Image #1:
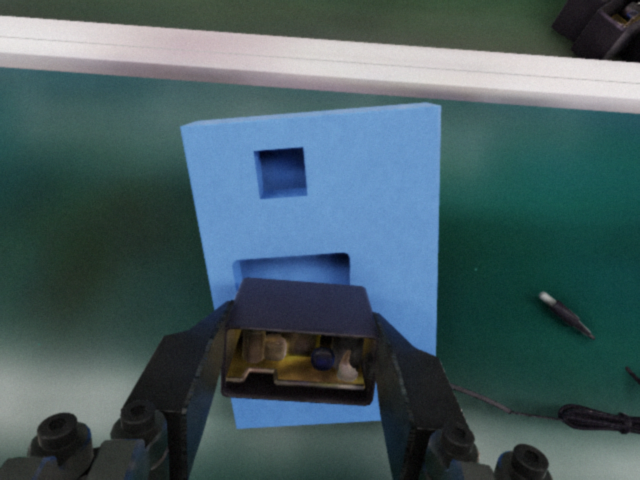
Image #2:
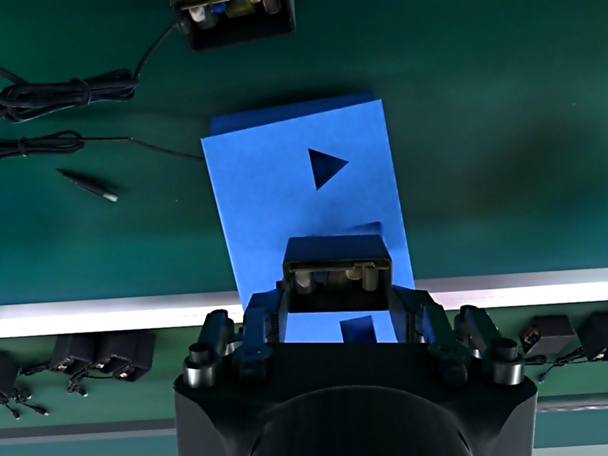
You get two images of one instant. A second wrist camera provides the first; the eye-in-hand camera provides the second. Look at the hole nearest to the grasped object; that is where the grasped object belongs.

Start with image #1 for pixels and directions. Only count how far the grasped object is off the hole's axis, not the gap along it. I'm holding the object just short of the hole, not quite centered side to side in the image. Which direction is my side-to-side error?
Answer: Rightward.
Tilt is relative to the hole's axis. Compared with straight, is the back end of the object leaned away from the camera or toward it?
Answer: Toward the camera
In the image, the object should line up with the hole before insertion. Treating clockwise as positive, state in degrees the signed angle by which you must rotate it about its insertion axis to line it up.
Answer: -10°
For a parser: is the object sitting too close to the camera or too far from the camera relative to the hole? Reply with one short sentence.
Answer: It is too far from the camera.
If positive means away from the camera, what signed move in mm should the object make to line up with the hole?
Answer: -1.4 mm
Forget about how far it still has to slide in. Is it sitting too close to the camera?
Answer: No
